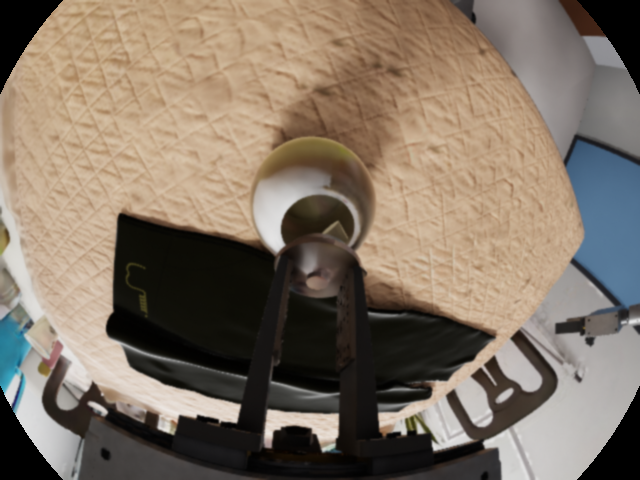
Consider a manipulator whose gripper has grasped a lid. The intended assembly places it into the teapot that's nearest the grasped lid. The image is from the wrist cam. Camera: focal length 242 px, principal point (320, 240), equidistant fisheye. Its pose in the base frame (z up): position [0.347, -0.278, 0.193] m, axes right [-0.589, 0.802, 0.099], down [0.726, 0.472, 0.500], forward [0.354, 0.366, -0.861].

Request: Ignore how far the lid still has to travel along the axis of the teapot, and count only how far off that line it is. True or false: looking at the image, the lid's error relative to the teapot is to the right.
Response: False
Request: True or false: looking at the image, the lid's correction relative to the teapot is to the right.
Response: True
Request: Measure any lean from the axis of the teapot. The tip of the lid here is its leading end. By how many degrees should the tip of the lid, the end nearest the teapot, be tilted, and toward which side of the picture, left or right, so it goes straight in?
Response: 9.7° to the left
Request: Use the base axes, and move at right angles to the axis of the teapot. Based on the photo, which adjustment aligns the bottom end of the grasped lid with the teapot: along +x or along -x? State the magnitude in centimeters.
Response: 1.20 cm -x
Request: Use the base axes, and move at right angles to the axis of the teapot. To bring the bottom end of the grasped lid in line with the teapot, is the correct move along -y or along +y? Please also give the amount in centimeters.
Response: 0.86 cm -y
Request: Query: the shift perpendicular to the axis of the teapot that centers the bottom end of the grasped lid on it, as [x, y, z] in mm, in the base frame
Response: [-12.0, -8.6, 0.0]
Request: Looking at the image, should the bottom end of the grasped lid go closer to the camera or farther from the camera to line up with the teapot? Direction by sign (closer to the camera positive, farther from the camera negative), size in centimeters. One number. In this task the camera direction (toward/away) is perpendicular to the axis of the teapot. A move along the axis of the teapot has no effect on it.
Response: +1.46
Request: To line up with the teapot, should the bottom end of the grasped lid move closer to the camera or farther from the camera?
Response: closer
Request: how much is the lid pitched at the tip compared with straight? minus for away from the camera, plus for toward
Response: +11.1°
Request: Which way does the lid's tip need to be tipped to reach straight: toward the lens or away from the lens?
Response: Away from the lens, by 11.1°.
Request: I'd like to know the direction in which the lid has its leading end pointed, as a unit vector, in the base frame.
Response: [-0.25, -0.01, -0.97]
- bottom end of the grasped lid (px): (318, 257)
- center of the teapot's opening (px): (318, 229)
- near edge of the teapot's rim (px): (311, 194)
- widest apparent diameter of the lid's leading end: 64 px
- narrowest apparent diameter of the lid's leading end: 44 px
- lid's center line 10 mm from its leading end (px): (317, 271)
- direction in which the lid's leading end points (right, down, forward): [0.04, -0.67, 0.74]
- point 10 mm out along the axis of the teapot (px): (319, 239)
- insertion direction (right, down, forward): [-0.10, -0.50, 0.86]
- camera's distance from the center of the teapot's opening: 12.8 cm
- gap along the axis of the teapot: 0.46 cm
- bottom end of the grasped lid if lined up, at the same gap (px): (318, 233)
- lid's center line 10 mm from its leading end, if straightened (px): (320, 268)
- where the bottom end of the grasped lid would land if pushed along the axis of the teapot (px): (317, 253)
